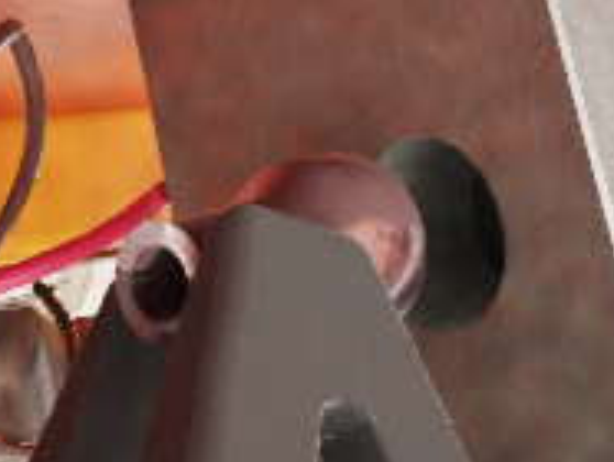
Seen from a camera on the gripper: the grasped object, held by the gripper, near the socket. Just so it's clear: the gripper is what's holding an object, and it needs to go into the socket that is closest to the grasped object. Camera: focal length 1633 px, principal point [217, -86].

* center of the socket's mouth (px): [430, 235]
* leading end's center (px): [362, 241]
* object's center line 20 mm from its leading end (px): [202, 275]
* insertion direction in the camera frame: [0.81, -0.04, 0.58]
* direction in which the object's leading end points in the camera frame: [0.69, 0.01, 0.72]
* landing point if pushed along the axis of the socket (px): [441, 225]
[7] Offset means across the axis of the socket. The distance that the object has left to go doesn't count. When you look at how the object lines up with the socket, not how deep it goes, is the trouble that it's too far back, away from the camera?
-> No
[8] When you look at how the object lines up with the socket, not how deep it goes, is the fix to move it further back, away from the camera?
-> Yes
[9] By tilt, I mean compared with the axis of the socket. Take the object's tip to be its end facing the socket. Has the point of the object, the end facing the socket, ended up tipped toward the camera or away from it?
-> Away from it
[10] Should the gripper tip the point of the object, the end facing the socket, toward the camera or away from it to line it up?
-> Toward the camera
